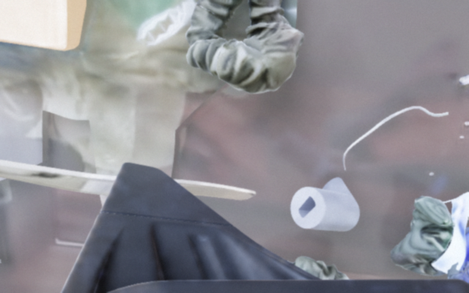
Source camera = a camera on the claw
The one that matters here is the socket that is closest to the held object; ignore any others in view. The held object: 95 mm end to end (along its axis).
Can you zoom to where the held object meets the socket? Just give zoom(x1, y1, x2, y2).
zoom(170, 120, 340, 290)
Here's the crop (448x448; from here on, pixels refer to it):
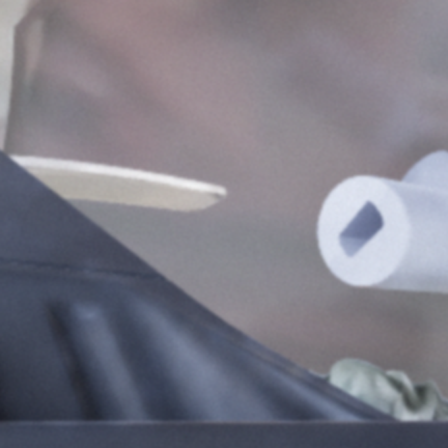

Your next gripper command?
Shift the held object 1.5 mm toward the bottom of the picture and 7.1 mm nearer to the camera. Then push it straight in.
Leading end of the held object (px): (216, 199)
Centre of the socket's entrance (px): (360, 230)
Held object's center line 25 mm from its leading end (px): (73, 183)
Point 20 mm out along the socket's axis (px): (273, 218)
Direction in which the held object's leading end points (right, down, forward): [0.74, 0.18, 0.65]
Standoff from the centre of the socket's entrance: 24.5 mm
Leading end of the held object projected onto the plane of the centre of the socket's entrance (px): (325, 215)
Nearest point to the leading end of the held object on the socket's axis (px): (251, 215)
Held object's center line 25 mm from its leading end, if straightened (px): (73, 178)
